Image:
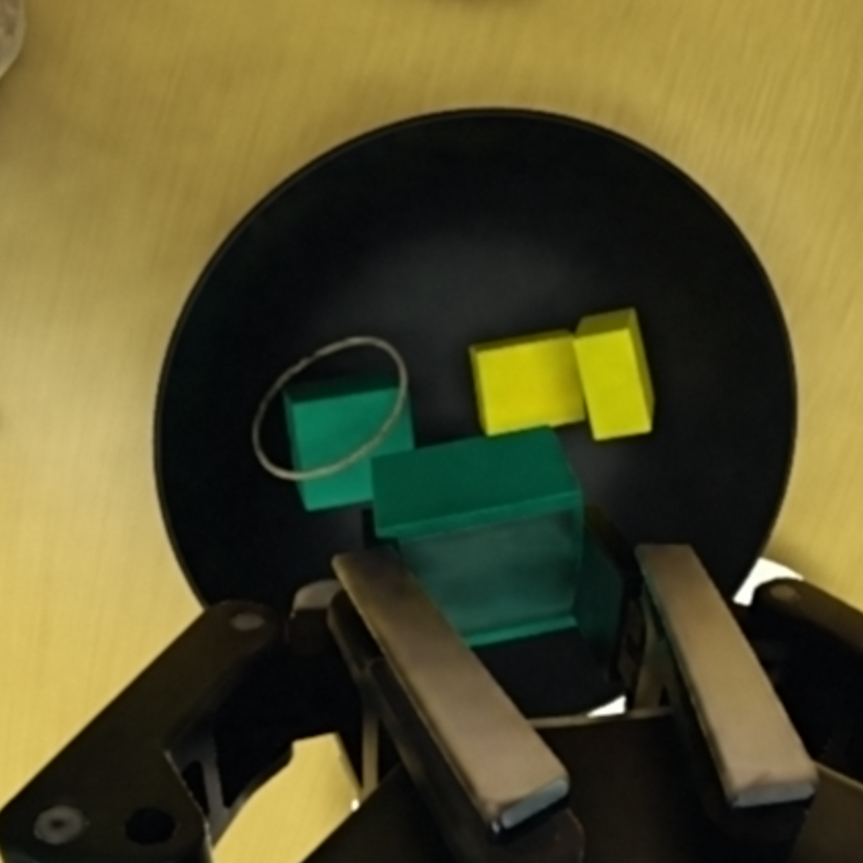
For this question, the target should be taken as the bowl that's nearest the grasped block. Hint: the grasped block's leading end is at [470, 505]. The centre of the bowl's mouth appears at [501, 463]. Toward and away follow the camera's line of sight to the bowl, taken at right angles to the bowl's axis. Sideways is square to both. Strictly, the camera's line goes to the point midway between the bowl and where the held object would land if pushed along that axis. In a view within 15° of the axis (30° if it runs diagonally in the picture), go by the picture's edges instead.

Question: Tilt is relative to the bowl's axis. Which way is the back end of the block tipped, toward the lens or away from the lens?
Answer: Away from the lens
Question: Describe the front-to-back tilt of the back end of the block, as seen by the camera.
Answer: Leaning away from the camera
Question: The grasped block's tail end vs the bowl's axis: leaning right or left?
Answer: left
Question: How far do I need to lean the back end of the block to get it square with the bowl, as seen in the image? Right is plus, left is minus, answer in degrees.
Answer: 8°
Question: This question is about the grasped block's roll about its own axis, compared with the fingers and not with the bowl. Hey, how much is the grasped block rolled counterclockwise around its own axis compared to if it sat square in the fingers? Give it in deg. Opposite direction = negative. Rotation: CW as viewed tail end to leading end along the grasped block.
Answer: +11
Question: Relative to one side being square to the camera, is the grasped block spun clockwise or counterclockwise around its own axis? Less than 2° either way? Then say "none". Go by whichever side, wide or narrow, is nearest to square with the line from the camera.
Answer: clockwise
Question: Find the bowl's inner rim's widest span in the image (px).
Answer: 644
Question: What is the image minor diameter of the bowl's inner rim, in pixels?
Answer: 603
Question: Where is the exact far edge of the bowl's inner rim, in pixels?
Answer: [623, 693]
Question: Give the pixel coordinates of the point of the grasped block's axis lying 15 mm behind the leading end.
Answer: [480, 546]
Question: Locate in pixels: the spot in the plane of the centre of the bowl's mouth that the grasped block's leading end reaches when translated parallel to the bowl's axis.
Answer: [460, 485]
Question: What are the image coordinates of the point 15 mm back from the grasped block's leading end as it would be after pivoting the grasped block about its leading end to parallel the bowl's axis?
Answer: [482, 531]
